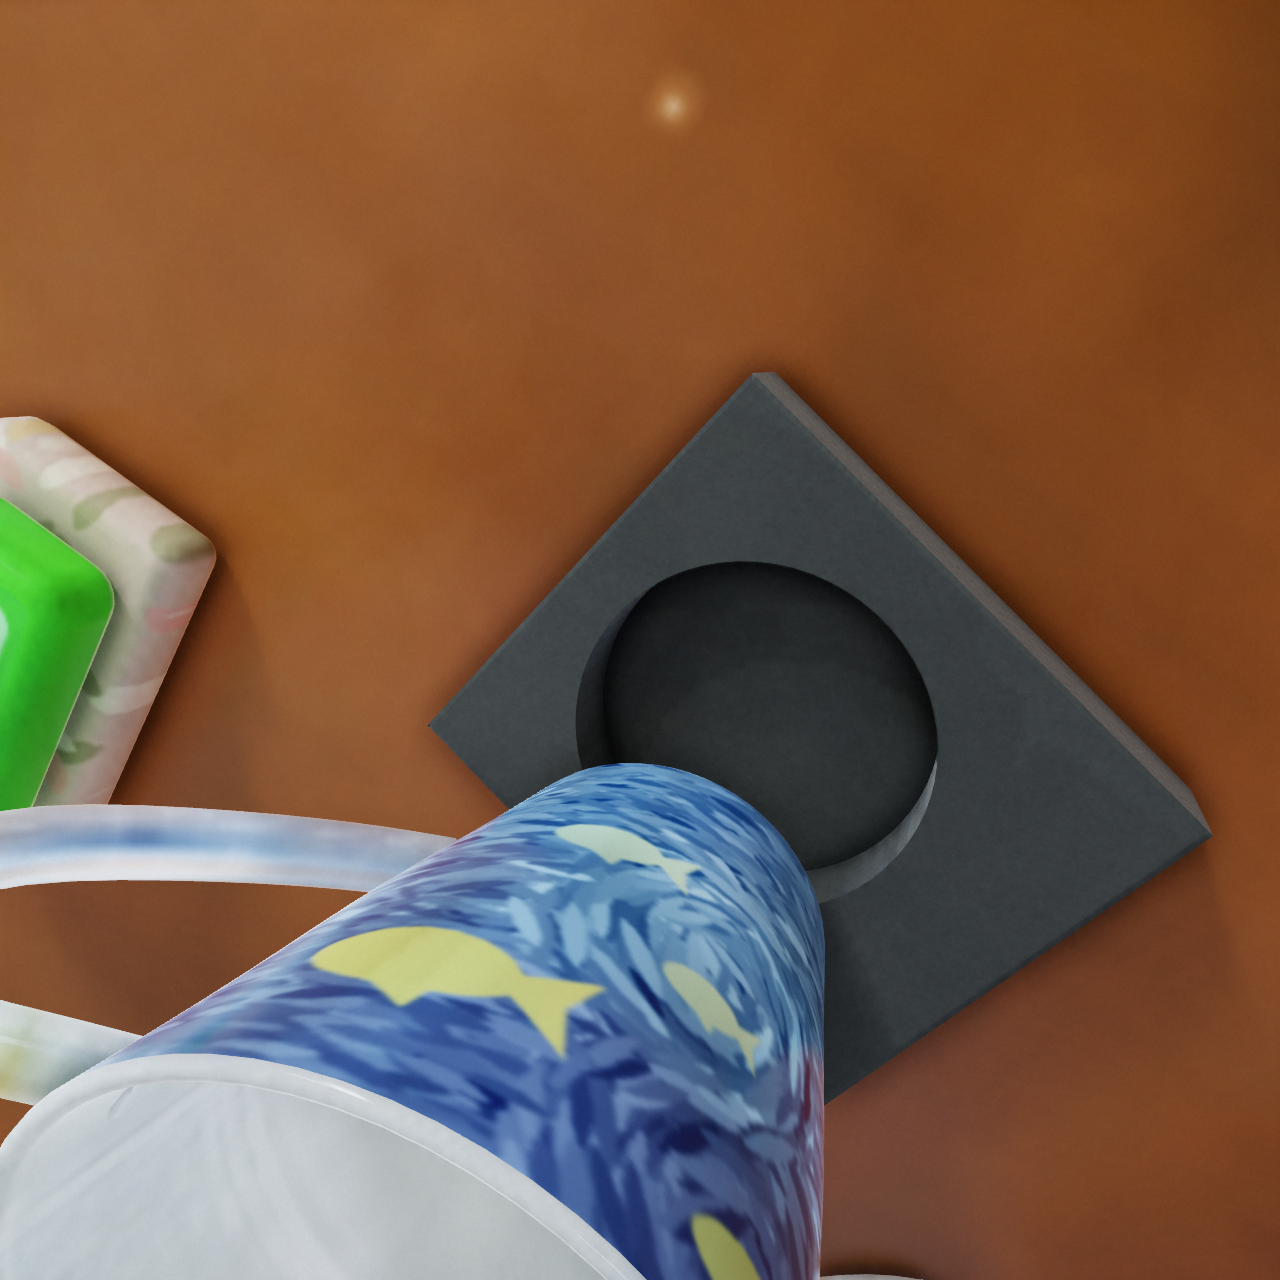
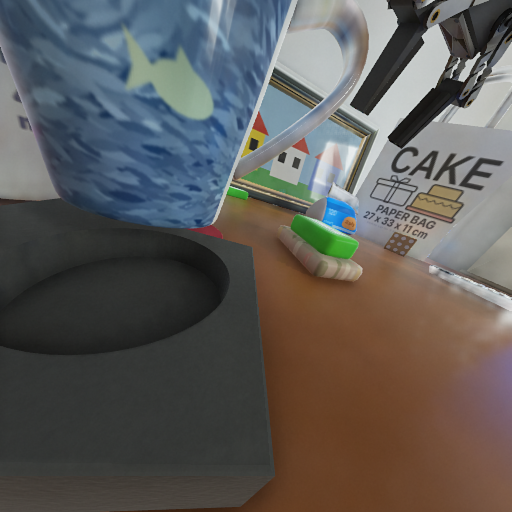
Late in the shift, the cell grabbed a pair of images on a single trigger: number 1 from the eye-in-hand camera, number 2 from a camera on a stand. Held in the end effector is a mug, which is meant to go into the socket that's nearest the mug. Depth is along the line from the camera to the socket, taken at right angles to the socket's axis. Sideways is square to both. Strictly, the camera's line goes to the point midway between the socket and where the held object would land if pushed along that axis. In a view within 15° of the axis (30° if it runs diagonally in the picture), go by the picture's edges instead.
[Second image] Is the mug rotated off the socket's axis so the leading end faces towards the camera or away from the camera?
towards
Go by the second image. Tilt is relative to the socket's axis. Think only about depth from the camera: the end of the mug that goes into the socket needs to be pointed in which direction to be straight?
Away from the camera
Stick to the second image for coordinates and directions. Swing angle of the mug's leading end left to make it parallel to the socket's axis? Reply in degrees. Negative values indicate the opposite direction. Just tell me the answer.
-0.6
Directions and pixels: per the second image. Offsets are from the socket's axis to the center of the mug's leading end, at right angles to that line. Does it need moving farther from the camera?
No.
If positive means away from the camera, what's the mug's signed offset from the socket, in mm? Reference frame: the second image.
+34.8 mm
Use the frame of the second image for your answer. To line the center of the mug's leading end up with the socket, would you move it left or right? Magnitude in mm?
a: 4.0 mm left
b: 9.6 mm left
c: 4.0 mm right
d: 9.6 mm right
a
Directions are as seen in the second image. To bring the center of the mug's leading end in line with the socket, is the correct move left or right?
left
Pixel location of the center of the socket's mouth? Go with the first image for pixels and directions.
(747,742)
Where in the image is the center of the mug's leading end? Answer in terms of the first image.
(658,912)
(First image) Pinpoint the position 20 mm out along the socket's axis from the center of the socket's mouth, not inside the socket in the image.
(725,779)
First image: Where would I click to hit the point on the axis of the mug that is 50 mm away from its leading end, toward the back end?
(558,1085)
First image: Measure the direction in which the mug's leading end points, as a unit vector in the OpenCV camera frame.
[0.32, -0.30, 0.90]
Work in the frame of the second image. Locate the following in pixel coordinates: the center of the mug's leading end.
(153,208)
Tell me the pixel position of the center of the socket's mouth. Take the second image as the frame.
(140,264)
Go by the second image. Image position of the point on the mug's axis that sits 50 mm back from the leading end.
(160,89)
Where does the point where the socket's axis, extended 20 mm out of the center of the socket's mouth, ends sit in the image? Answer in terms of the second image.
(141,215)
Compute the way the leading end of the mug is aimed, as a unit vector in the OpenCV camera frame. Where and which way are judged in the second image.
[-0.28, 0.89, 0.35]
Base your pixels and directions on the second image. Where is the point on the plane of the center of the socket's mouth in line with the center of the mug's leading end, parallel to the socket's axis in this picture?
(152,230)
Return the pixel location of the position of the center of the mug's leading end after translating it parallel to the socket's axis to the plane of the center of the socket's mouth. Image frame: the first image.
(675,883)
